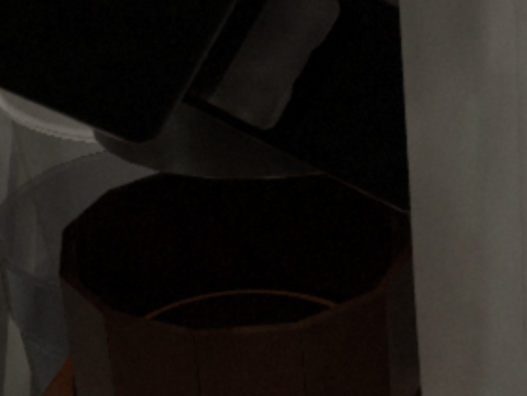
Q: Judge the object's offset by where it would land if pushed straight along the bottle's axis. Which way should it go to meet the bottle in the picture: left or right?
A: Left
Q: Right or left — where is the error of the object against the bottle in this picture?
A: Right
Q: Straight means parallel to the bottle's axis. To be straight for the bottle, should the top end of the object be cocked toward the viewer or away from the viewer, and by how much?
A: Toward the viewer, 3.6°
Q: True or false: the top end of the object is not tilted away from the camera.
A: False
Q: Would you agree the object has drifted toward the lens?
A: No
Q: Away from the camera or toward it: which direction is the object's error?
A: Away from the camera.
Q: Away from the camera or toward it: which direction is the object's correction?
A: Toward the camera.
